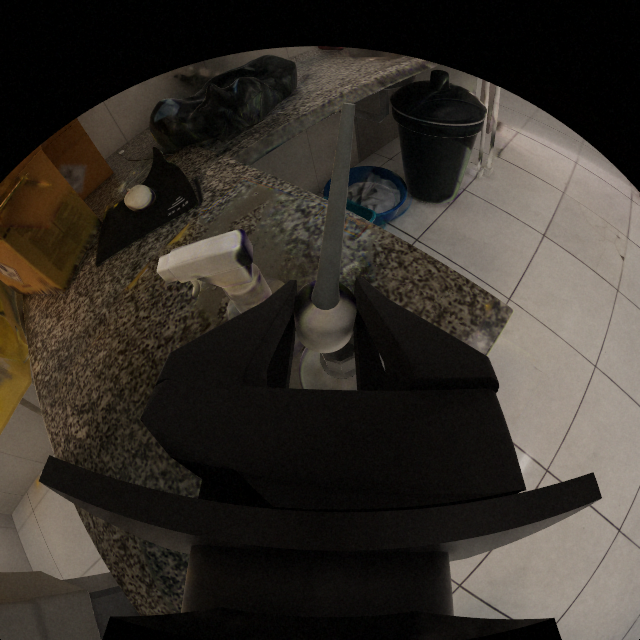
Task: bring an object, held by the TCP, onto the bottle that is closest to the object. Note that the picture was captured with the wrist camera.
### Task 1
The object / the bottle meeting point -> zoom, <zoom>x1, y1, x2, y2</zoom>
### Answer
<zoom>180, 180, 410, 410</zoom>
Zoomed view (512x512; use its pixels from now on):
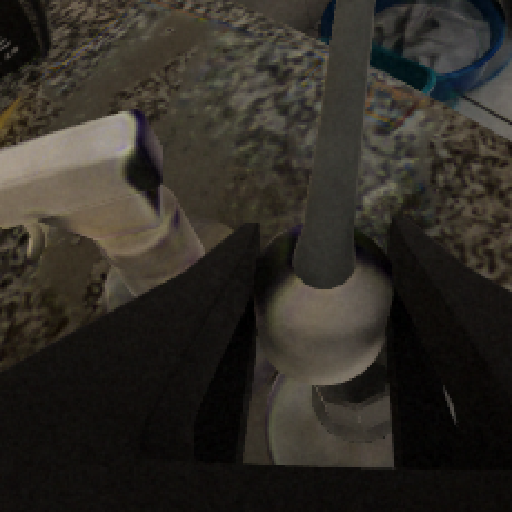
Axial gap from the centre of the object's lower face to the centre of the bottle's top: 17 mm
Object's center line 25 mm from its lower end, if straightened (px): (298, 260)

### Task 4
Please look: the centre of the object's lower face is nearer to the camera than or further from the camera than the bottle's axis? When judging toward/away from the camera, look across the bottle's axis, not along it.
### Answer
Further

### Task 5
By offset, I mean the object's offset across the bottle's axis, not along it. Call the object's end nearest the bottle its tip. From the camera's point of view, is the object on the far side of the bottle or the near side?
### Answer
The far side

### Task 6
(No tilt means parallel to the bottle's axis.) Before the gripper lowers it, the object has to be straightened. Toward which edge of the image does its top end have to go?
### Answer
Left

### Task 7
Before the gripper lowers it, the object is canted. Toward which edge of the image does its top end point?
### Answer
Right
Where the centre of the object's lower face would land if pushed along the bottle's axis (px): (332, 361)
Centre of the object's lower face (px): (321, 327)
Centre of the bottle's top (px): (354, 366)
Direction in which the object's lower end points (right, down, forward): [-0.01, 0.49, 0.87]
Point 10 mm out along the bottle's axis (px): (349, 347)
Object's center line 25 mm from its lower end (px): (324, 256)
